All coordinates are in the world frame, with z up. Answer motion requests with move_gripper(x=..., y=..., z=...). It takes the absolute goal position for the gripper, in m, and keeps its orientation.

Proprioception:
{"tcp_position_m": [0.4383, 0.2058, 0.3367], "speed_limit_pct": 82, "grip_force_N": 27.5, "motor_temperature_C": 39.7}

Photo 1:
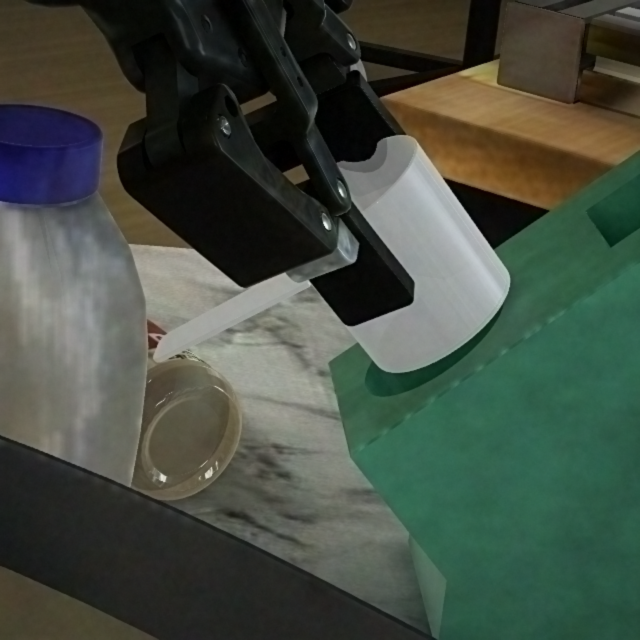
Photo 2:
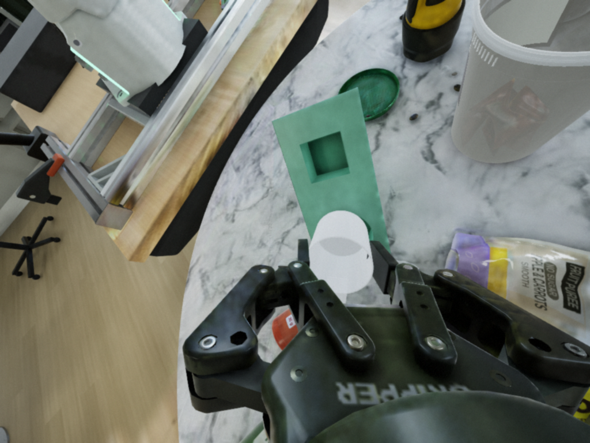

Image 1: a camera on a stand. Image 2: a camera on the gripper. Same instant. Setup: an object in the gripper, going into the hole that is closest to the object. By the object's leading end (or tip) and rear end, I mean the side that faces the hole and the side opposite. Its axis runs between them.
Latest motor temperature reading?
39.7 C

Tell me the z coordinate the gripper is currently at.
0.3367
